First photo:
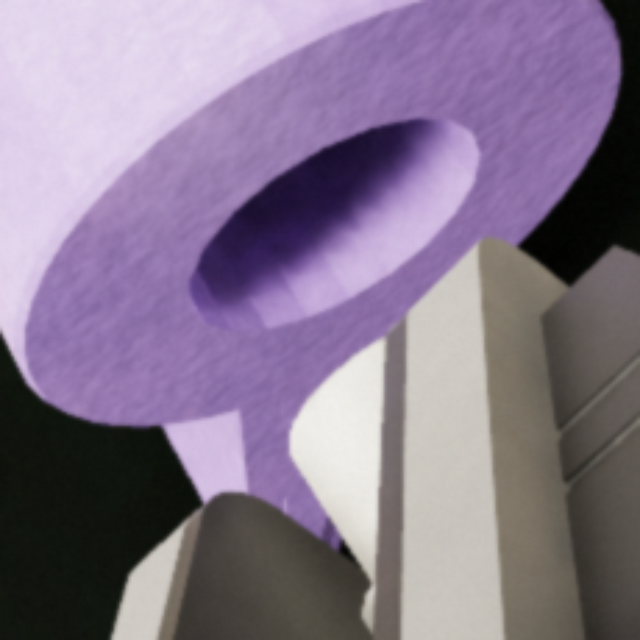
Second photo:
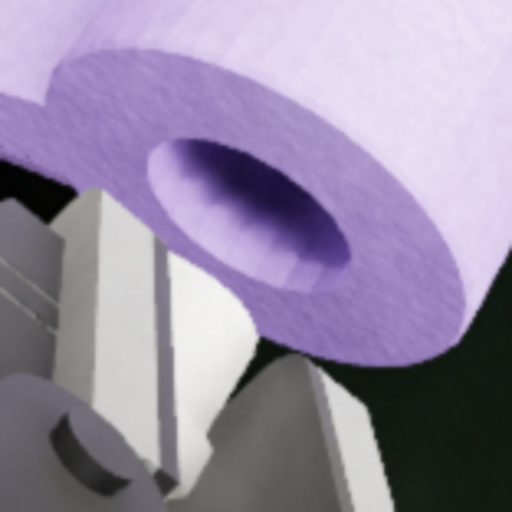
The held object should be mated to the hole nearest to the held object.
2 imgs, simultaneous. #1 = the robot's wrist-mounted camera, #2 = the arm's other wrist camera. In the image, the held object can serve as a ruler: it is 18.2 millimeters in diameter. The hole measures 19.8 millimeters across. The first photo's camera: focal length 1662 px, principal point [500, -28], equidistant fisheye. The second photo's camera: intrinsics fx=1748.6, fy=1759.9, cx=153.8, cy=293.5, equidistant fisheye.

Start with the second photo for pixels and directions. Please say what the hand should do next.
Shift the held object 1.3 mm right and 1.1 mm away from the camera. Then guide it straight in.
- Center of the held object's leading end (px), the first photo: [396, 377]
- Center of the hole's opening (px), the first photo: [337, 230]
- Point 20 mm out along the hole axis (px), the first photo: [513, 502]
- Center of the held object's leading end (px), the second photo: [180, 295]
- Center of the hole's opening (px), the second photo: [248, 218]
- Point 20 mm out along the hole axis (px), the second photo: [130, 405]
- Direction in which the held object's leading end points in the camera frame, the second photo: [0.50, -0.78, 0.37]
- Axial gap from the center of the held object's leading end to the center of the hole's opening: 9.9 mm
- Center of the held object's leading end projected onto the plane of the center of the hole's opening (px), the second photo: [238, 204]
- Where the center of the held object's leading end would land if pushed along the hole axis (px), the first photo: [314, 245]
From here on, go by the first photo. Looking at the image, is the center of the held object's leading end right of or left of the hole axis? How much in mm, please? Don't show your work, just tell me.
1.7 mm left
